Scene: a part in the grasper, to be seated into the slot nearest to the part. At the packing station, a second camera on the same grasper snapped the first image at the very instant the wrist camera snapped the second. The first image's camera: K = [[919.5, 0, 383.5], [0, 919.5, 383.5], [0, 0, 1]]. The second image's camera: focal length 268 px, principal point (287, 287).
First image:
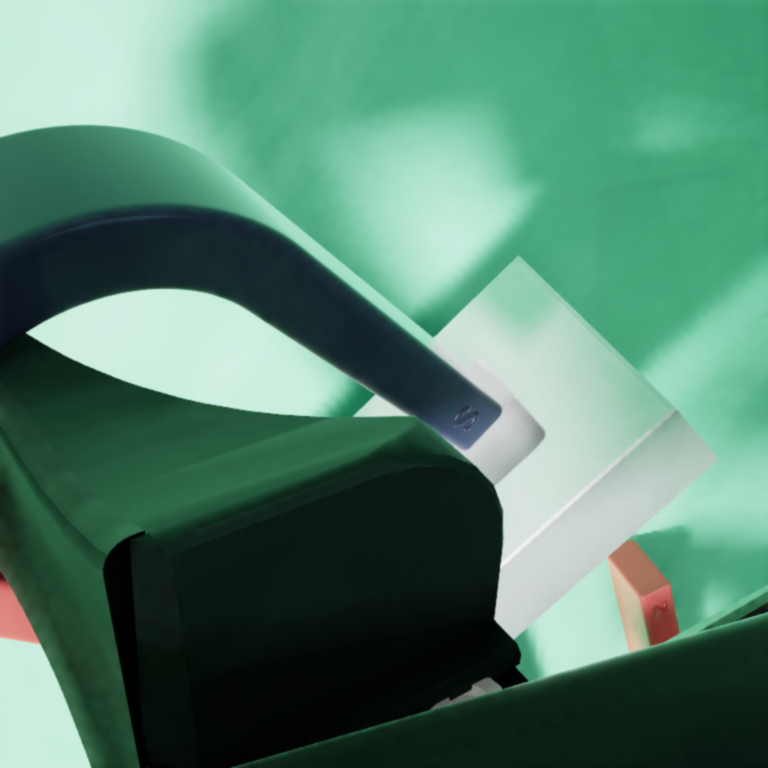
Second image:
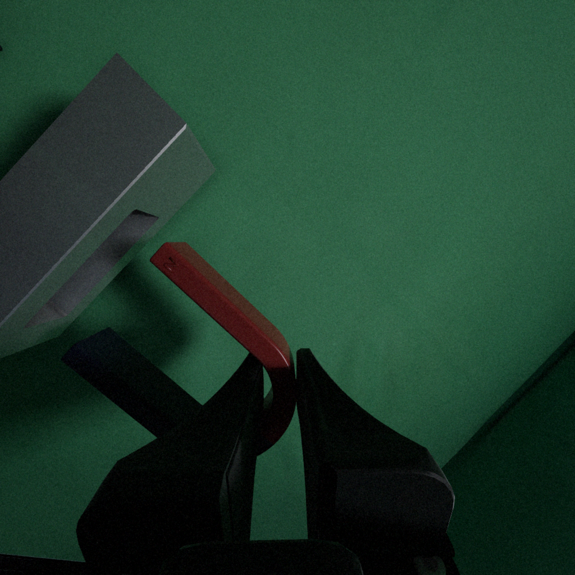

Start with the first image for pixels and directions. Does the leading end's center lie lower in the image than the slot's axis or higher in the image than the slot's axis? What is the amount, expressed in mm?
2.8 mm lower
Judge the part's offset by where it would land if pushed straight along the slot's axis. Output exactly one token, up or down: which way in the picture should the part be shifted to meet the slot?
up
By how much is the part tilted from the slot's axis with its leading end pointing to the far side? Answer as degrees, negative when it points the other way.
-0.1
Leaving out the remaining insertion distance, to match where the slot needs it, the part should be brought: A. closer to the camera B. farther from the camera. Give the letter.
B
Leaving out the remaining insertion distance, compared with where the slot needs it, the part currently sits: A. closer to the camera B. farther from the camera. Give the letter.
A
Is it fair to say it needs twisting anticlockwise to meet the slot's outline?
No
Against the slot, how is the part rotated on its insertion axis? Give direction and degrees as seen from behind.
Anticlockwise 3.9°
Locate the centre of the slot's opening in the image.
(389, 509)
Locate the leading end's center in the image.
(344, 507)
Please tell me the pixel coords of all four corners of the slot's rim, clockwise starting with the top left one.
(250, 573), (479, 355), (549, 435), (298, 667)
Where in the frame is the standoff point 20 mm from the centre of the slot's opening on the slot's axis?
(324, 478)
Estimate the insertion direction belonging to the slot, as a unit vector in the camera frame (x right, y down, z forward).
[0.52, 0.35, 0.78]
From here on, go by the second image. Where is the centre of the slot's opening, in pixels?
(96, 268)
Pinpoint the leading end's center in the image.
(125, 296)
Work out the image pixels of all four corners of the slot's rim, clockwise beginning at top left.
(134, 208), (159, 217), (66, 316), (20, 329)
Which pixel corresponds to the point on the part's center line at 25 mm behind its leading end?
(175, 340)
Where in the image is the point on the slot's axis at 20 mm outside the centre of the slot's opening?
(136, 303)
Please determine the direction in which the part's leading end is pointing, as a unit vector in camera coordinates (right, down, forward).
[-0.71, -0.69, -0.13]
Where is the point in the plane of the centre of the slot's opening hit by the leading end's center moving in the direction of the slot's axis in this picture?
(92, 266)
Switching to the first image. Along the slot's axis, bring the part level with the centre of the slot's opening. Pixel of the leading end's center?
(395, 530)
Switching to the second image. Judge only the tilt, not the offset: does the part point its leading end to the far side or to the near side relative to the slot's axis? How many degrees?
0.4° to the near side
